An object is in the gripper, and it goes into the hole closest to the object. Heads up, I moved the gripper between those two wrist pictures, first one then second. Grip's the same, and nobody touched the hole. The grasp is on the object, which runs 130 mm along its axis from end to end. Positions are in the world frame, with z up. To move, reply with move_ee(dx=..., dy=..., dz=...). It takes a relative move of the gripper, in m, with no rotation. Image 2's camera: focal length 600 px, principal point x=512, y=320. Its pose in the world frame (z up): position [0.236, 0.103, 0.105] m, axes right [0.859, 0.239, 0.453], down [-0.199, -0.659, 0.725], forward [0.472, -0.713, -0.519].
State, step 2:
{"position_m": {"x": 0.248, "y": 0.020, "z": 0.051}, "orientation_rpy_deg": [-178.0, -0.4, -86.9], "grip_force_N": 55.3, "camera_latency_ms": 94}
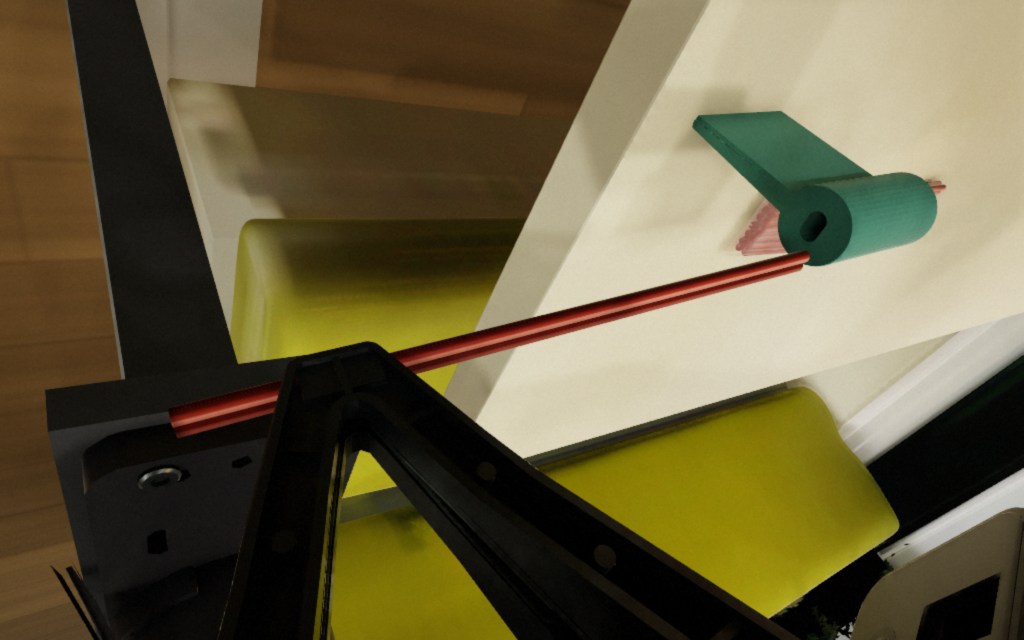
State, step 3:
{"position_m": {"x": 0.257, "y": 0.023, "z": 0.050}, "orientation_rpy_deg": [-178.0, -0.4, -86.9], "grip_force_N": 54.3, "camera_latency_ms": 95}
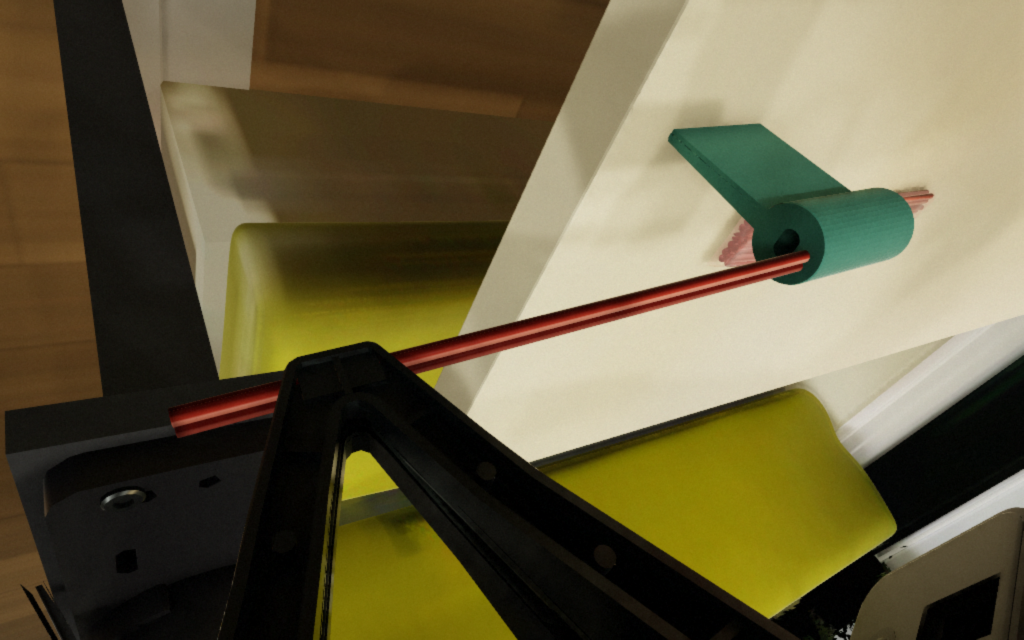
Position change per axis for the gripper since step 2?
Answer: {"x": 0.009, "y": 0.003, "z": -0.001}
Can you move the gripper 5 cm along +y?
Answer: move_ee(dx=0.000, dy=0.050, dz=0.000)
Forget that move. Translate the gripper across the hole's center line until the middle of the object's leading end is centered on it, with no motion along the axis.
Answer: move_ee(dx=0.000, dy=-0.001, dz=-0.006)
